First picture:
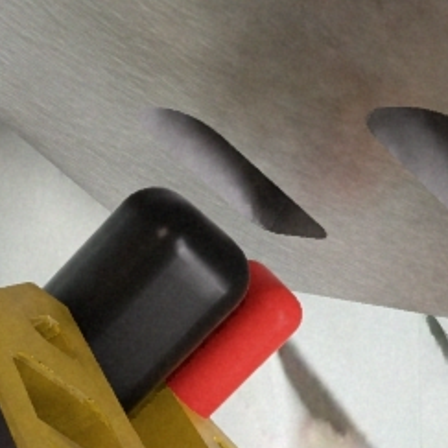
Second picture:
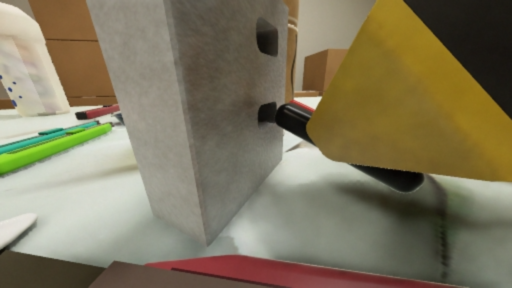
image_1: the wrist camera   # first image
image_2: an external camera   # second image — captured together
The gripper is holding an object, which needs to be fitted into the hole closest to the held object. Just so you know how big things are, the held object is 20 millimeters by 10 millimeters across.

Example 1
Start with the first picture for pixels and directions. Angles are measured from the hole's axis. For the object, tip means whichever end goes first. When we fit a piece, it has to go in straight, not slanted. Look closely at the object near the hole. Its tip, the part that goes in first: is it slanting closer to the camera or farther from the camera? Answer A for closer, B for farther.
A

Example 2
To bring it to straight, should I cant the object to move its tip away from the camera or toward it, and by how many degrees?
Tip away from the camera, 19°

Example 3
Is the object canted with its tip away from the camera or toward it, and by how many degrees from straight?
Tip toward the camera, 19°

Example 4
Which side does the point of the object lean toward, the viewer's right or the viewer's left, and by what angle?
The viewer's right, 13°

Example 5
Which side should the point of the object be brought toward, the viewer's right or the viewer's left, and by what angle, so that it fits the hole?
The viewer's left, 13°

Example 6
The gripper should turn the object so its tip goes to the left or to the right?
So the tip goes to the left.

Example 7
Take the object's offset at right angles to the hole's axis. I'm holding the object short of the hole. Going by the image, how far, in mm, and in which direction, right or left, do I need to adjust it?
3.6 mm, left

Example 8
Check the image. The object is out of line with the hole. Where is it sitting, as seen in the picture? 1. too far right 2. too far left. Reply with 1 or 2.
1
